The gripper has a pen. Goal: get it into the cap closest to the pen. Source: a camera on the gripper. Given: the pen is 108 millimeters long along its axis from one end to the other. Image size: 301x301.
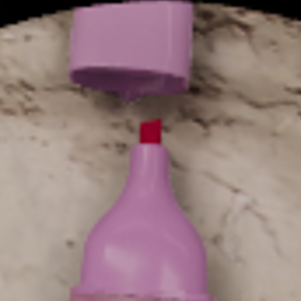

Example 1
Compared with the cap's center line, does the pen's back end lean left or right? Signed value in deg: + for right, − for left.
+0.9
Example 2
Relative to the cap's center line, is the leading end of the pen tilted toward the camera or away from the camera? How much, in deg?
away, 1.3 degrees
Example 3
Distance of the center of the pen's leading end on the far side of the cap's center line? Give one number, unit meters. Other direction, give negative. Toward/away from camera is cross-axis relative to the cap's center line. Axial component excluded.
+0.0016
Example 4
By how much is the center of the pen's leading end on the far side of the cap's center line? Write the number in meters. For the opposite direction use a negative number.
+0.0016
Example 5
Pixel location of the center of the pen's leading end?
(151, 118)
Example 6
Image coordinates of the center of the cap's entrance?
(128, 81)
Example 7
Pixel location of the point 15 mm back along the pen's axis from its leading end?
(147, 200)
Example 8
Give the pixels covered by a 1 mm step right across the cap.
5.1
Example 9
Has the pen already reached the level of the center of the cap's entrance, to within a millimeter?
no
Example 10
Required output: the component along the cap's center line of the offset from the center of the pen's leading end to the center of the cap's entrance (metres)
0.0063 m
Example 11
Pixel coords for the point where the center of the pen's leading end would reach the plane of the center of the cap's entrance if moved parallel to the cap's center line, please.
(153, 86)
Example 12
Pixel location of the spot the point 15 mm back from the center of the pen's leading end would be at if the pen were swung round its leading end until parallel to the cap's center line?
(146, 200)
